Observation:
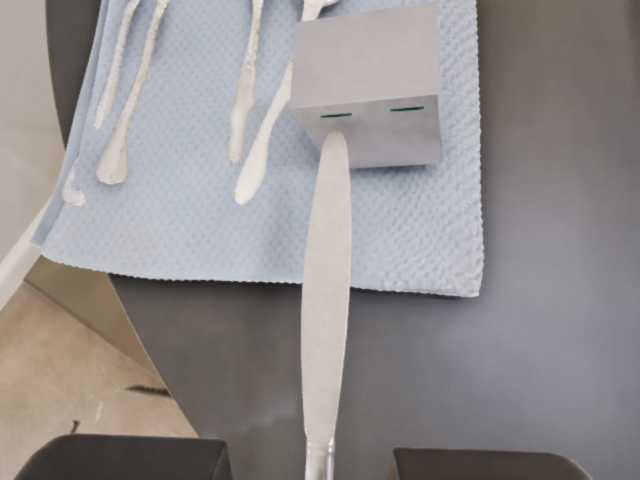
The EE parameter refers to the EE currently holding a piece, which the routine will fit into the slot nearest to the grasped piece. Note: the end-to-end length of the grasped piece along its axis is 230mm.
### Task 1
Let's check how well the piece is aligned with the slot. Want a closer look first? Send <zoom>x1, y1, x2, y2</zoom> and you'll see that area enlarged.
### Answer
<zoom>280, 80, 420, 220</zoom>
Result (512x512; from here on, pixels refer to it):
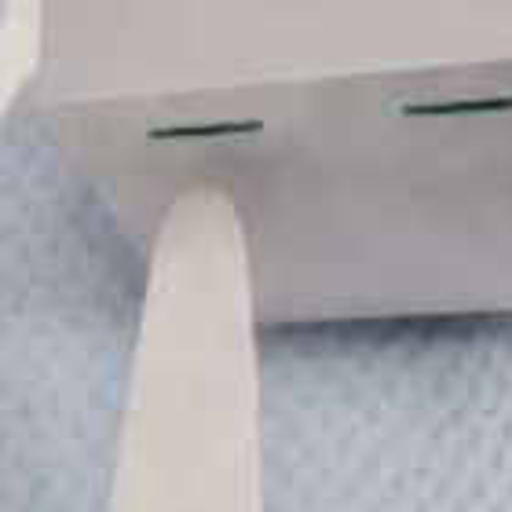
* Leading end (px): (202, 186)
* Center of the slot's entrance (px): (205, 130)
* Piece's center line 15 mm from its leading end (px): (196, 314)
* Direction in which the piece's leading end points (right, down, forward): [0.05, -0.97, 0.25]
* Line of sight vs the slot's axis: 62 degrees
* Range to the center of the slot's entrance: 18.4 cm
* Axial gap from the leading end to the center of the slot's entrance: 4.3 mm
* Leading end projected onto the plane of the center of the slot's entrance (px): (203, 150)

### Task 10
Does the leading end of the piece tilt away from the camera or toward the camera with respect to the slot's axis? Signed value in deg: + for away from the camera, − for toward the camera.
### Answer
+1

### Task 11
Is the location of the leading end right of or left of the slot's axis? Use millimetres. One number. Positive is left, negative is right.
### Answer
0.0

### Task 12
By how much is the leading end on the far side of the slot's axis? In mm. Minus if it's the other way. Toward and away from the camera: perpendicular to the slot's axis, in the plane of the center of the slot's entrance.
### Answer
+4.3

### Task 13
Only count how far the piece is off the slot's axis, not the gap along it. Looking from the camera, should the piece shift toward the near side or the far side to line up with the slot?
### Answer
Near side
